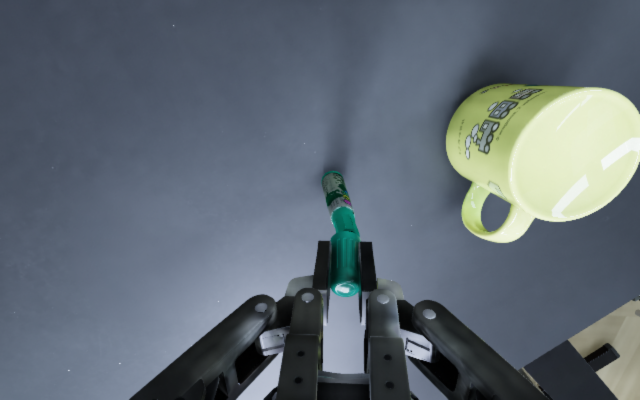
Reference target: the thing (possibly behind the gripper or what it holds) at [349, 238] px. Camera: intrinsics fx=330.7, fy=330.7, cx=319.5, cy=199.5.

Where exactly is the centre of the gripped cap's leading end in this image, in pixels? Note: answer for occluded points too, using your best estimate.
(345, 242)
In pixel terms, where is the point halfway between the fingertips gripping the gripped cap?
(345, 256)
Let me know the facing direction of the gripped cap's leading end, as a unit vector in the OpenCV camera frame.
[0.06, -0.59, 0.80]
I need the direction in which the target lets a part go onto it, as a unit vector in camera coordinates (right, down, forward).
[-0.05, -0.34, 0.94]
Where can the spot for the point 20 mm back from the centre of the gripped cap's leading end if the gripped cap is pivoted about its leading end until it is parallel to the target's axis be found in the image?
(350, 260)
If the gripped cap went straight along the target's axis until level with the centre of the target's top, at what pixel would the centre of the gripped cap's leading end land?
(344, 238)
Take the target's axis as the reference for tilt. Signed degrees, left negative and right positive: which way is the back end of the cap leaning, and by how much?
-10°
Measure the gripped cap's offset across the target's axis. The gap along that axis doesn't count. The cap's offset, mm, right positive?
-2.4 mm
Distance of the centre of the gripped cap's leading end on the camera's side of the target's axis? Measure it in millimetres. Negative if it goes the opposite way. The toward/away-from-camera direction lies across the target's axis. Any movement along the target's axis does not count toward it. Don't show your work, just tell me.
0.9
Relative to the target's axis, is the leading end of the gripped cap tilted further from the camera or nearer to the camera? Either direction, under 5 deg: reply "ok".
Nearer
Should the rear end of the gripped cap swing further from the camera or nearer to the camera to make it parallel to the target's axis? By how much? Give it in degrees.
14 deg nearer
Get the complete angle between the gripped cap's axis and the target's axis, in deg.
18
